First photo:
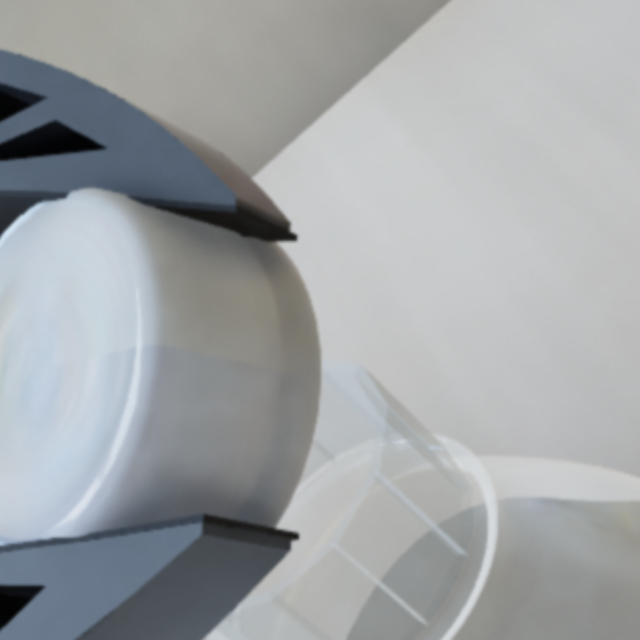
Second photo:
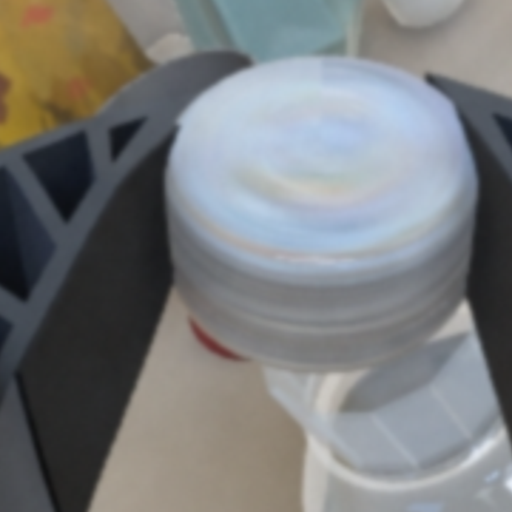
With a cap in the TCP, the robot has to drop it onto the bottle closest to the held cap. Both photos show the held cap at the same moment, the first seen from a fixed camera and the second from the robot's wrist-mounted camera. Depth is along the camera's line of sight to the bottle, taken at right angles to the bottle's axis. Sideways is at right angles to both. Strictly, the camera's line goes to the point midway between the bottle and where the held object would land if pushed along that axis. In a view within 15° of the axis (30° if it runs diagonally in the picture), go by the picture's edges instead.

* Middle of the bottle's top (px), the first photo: (260, 481)
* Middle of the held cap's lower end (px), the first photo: (192, 404)
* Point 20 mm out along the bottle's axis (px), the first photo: (144, 381)
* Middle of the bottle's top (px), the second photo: (367, 320)
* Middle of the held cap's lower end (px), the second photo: (321, 252)
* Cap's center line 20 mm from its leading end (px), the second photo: (322, 147)
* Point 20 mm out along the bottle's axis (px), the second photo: (307, 237)
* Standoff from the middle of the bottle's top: 14.5 mm
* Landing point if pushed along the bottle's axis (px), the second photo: (363, 310)
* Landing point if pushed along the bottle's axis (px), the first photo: (274, 476)
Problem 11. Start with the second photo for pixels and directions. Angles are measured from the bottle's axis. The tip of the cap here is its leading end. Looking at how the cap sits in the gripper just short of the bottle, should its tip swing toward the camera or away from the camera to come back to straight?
Its tip should swing 13.1° toward the camera.
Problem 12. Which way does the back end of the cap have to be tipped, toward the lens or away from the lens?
Away from the lens
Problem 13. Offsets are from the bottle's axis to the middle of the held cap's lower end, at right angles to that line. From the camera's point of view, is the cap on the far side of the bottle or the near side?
The far side
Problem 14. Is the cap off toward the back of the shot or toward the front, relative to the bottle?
Toward the back
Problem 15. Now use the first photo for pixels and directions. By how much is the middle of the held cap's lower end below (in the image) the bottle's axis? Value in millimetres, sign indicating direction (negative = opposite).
-1.5
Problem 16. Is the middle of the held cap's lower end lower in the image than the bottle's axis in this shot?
No
